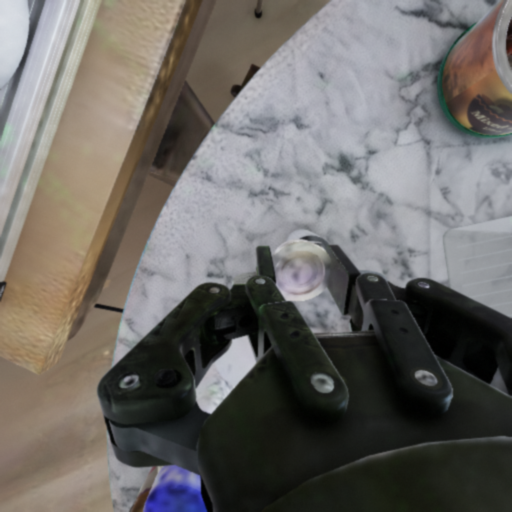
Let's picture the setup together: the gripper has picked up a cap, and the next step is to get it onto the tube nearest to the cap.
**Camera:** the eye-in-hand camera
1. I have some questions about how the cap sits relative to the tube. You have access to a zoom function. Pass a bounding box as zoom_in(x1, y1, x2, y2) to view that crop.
zoom_in(230, 190, 360, 320)
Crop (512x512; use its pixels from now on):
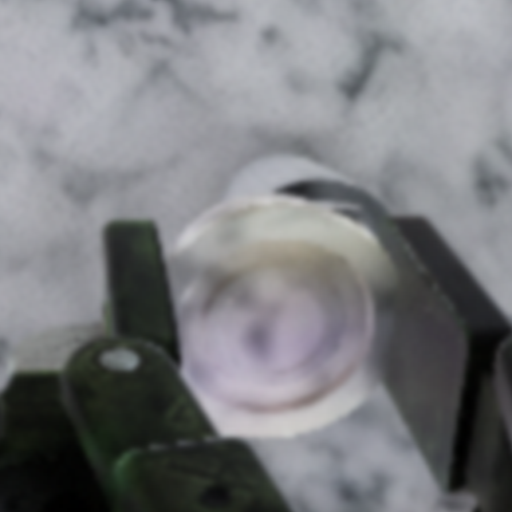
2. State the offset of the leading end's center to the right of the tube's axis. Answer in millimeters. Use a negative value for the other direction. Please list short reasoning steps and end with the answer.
Leading end at [261, 284], tube at [327, 281]
Gap along the axis ≈ 8.9 mm
Pushed straight on, it lands at [257, 275]
Its miss has a component of 70.1 px to the left
Scale that way ≈ 6.74 px/mm
Offset = 70.1 / 6.74 = 10.4 mm
So: -10.4
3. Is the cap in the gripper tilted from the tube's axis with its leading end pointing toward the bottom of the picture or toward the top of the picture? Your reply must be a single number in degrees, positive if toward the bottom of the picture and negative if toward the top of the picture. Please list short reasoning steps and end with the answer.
Leading end at [261, 284]
10 mm back along its center line: [271, 319]
If it were straight, that would be at [265, 296]
The difference has a component of 23.7 px toward the bottom of the picture
At about 7.31 px/mm, that's 23.7 / 7.31 = 3.2 mm
Its rear end leans asin(3.2 / 10) = 19° that way, so its leading end points toward the top of the picture
So: -19
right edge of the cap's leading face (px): [361, 281]
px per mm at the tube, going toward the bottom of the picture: 6.6
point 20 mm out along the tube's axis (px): [344, 304]
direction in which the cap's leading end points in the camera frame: [-0.02, -0.45, 0.89]
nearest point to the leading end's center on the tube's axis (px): [334, 291]
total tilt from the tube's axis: 20 deg
